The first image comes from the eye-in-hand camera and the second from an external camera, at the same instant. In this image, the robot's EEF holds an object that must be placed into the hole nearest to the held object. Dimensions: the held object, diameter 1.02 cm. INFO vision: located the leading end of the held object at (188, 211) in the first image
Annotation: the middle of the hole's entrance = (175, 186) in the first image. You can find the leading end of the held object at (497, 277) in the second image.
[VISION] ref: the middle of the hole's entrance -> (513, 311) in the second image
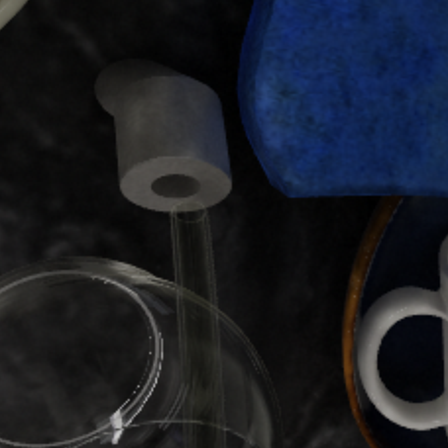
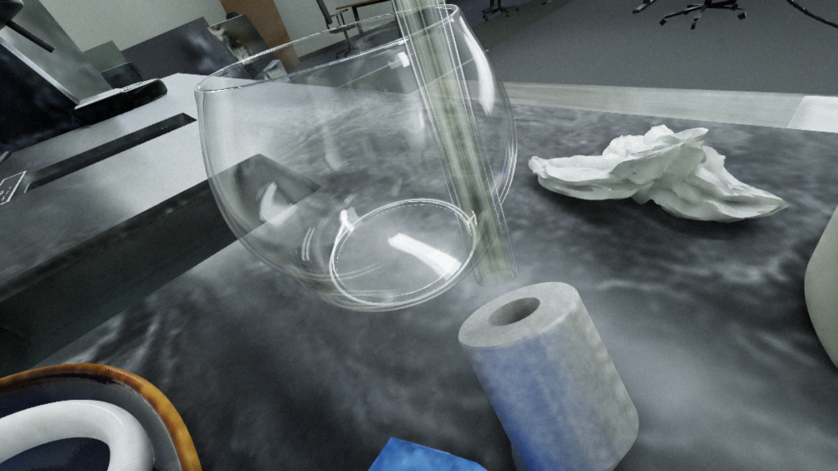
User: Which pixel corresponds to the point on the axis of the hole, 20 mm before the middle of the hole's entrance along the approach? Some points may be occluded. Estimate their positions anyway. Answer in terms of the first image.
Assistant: (181, 245)
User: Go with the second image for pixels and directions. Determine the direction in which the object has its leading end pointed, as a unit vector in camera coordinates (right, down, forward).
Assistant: [0.31, 0.94, 0.17]
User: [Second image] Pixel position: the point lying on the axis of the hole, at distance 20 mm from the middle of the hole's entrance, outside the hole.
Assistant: (477, 239)
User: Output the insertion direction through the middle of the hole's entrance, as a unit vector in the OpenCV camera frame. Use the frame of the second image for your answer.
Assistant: [0.45, 0.89, 0.02]
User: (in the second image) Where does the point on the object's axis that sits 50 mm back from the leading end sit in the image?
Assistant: (434, 58)
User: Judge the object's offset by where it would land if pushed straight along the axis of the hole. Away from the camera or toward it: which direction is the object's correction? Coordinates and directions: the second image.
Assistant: Away from the camera.
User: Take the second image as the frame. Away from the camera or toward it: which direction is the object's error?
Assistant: Toward the camera.
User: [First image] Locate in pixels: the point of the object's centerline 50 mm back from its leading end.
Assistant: (200, 357)
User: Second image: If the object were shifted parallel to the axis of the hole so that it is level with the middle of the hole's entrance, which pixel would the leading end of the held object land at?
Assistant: (516, 315)
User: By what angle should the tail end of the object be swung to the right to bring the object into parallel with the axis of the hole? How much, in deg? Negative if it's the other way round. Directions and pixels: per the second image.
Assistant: -10
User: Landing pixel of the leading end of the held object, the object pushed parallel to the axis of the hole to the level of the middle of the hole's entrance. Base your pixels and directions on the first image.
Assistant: (186, 182)
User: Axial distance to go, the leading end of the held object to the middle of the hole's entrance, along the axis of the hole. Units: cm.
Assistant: 1.01 cm
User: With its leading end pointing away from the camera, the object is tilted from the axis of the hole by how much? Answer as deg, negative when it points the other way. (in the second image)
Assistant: 7
